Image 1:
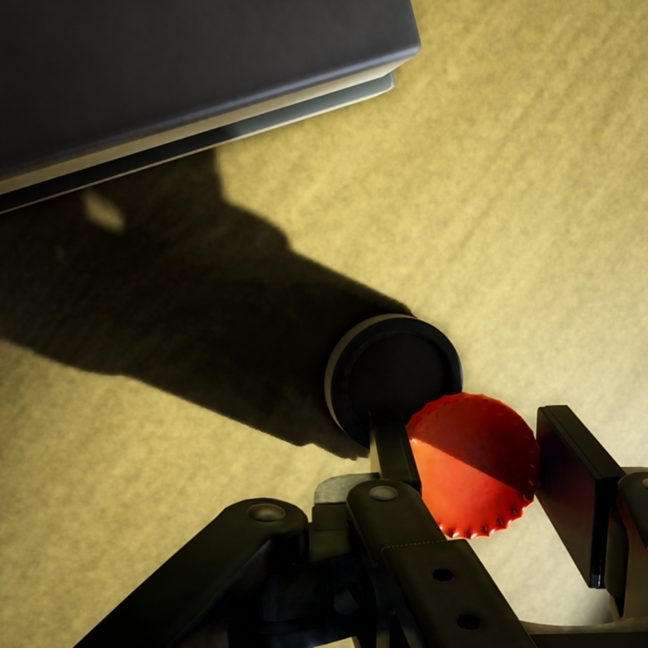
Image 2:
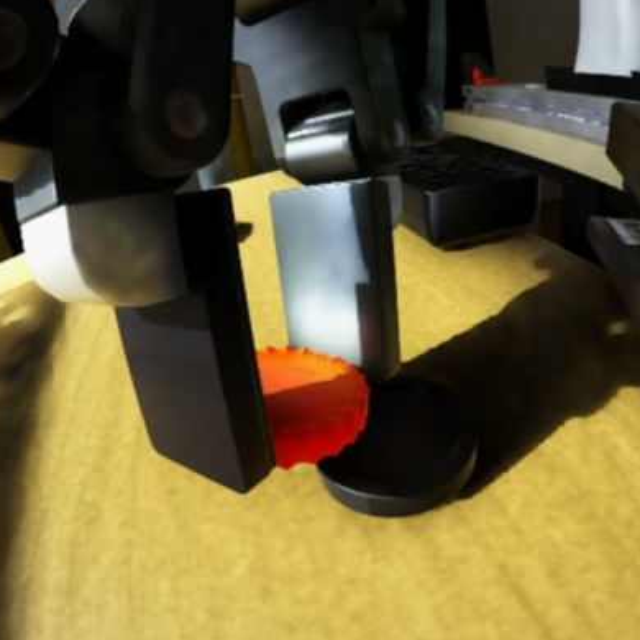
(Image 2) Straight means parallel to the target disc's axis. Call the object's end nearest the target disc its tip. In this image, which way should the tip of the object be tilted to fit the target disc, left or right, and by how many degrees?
Right, 10.2 degrees
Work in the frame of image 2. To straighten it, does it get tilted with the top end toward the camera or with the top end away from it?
Top toward
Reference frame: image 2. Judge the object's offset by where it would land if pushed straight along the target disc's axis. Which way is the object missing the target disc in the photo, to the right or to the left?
It's missing it to the left.
